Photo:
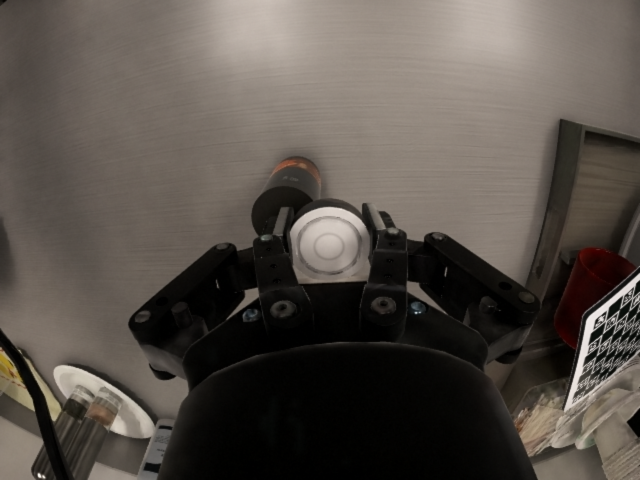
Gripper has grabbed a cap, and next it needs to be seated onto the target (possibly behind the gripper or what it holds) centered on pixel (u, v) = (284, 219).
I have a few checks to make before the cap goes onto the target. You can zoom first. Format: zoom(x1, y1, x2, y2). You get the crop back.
zoom(220, 120, 450, 350)
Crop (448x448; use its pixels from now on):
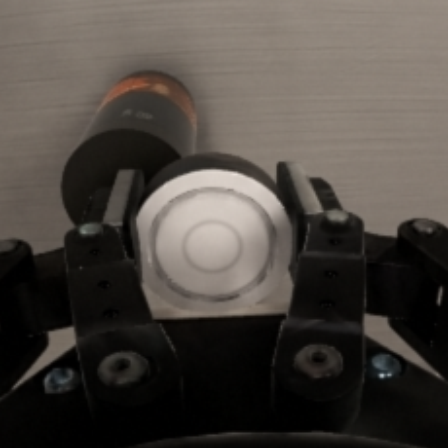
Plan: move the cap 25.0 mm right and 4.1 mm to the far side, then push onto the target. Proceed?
Not yet. That move goes the wrong way. Move the cap 25.0 mm left and 4.1 mm to the far side. Then push it straight on.
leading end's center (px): [212, 224]
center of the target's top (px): [126, 192]
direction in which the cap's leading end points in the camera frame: [0.02, -0.46, 0.89]
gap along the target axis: 22.6 mm
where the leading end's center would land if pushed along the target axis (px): [211, 191]
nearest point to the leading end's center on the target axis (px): [117, 226]
